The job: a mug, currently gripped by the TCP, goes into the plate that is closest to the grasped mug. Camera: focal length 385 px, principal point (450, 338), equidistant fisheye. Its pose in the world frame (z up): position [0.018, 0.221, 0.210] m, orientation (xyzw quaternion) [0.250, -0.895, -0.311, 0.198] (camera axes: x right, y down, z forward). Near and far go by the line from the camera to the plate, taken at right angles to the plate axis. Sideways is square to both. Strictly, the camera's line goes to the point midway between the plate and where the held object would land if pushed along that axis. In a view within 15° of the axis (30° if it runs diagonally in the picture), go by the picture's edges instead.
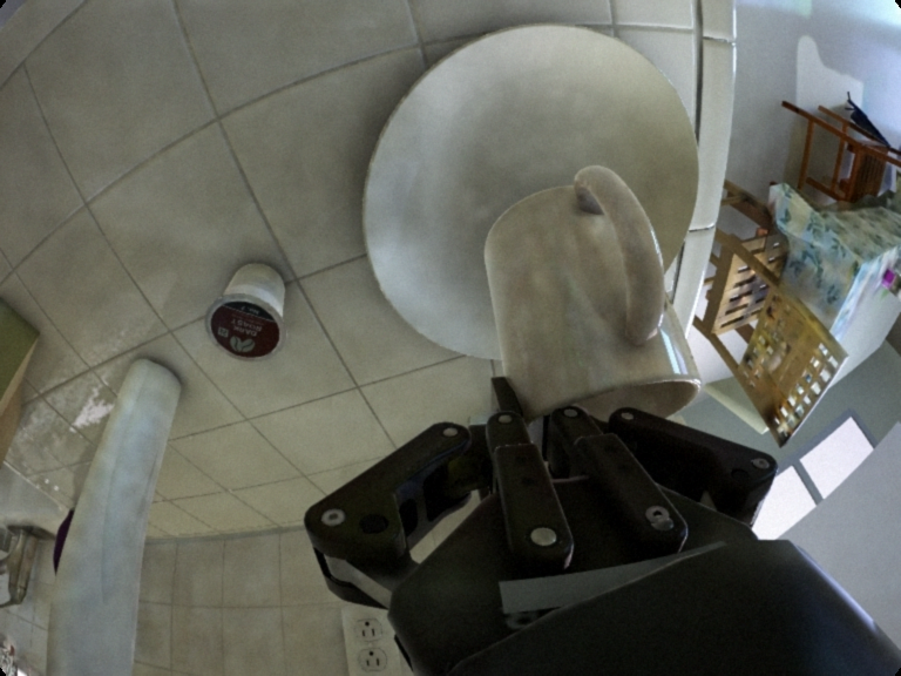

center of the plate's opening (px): (558, 220)
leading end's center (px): (558, 242)
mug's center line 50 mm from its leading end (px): (583, 320)
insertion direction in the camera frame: [-0.20, -0.66, 0.73]
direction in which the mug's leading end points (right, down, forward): [-0.08, -0.86, 0.50]
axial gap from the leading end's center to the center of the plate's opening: 14.4 mm
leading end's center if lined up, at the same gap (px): (569, 232)
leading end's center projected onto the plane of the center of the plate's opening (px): (547, 231)
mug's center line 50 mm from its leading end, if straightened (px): (603, 296)
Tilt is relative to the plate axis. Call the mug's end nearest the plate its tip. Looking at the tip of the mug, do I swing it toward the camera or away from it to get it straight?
Away
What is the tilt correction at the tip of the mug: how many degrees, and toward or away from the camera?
8° away from the camera
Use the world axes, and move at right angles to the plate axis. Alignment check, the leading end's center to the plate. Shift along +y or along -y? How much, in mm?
-y, 8.6 mm
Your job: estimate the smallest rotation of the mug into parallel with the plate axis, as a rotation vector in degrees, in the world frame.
[18, 5, 0]
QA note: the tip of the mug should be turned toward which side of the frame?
Left
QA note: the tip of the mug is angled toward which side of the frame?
Right
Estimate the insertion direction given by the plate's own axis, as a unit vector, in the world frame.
[0.00, 0.00, -1.00]
